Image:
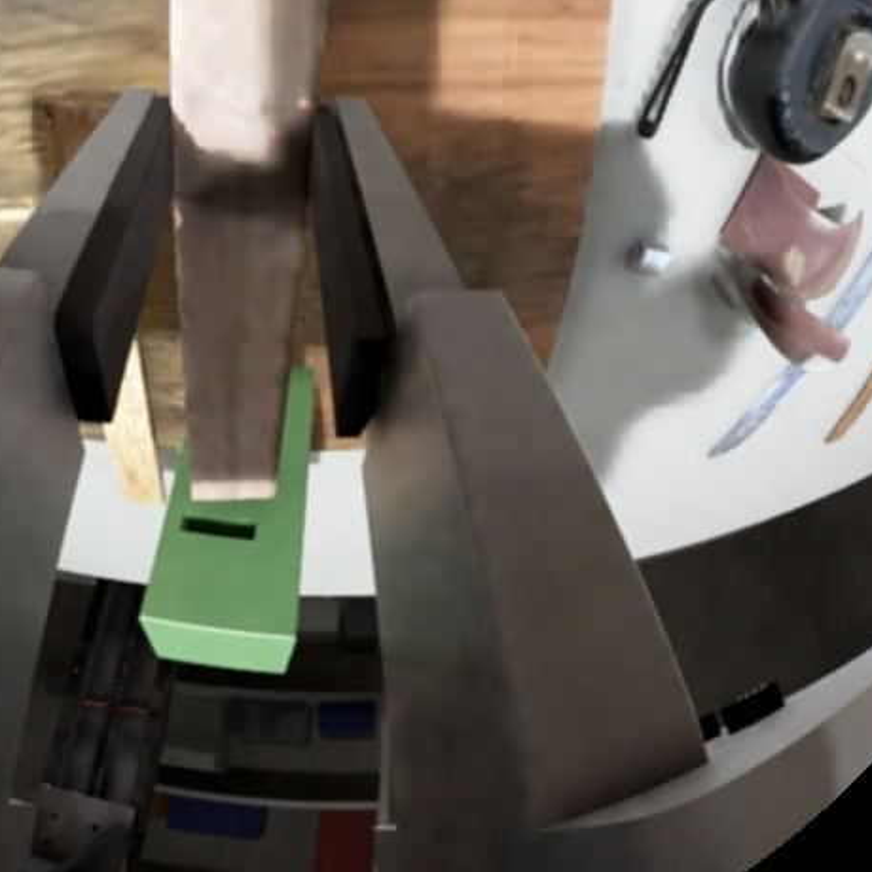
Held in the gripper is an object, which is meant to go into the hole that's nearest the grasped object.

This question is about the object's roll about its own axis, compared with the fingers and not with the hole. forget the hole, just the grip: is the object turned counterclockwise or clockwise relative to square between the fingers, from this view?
counterclockwise
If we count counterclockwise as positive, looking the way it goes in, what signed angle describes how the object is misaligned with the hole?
11°
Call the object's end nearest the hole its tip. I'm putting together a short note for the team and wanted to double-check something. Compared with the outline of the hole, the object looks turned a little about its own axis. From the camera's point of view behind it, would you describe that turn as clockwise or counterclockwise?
Counterclockwise
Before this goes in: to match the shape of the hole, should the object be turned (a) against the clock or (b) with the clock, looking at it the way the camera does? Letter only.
b
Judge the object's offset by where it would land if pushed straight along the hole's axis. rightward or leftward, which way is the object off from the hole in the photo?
rightward
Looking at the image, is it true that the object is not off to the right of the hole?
No
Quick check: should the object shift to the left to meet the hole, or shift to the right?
It should shift to the left.
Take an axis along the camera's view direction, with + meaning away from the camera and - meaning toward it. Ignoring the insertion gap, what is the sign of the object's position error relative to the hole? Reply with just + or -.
-
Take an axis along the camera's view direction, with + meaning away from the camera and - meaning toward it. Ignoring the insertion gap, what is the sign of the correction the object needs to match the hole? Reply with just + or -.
+
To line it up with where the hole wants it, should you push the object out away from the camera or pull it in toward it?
Push out
